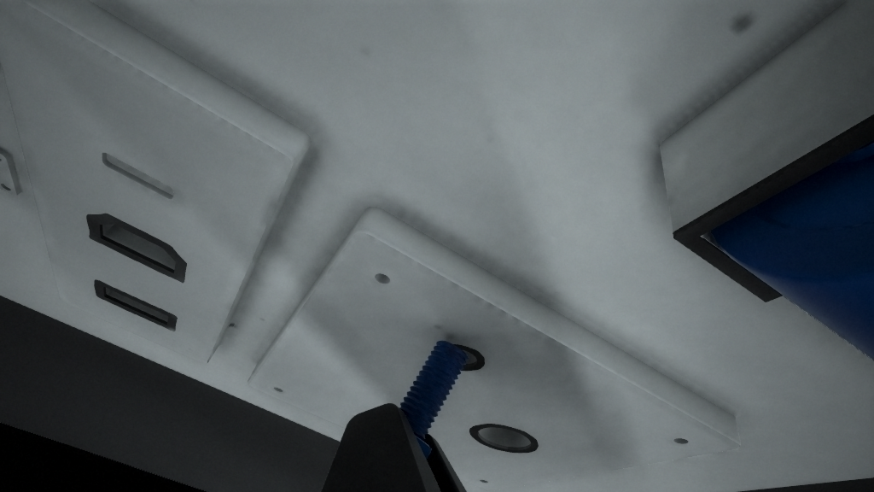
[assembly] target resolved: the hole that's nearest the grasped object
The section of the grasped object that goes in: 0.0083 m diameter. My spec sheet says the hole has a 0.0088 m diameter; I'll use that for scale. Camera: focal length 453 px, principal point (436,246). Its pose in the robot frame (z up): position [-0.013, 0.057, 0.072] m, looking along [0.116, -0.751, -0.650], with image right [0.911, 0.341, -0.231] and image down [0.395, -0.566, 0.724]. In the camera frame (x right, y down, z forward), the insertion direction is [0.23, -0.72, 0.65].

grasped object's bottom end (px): (453,349)
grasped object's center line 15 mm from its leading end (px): (418,408)
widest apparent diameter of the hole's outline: 35 px
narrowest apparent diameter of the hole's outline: 17 px
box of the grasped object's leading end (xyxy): [437, 339, 469, 359]
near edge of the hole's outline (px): (461,349)
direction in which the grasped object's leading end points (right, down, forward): [0.51, -0.75, 0.42]
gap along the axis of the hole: 3.4 mm
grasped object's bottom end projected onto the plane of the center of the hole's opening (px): (456,336)
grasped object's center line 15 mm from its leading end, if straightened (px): (438,412)

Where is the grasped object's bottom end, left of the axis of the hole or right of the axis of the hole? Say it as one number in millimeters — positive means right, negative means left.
-1.9

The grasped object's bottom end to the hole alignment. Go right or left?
right

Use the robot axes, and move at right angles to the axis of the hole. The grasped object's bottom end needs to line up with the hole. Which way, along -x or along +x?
+x

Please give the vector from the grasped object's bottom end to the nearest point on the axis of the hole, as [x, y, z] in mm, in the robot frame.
[4.5, -8.8, 0.0]

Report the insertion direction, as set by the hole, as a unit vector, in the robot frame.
[0.00, 0.00, -1.00]

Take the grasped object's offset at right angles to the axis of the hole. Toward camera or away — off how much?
9.7 mm toward the camera.

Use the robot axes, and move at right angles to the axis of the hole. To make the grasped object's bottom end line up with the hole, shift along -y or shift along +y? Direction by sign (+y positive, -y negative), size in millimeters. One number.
-8.8

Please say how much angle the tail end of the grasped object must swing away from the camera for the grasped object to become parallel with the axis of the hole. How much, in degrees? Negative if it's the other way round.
-13

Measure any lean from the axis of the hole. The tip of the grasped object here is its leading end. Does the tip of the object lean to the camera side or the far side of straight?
It leans to the camera side, by 13°.

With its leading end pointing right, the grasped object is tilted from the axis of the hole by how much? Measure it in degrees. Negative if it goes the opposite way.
17

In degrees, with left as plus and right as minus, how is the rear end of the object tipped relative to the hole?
+17°
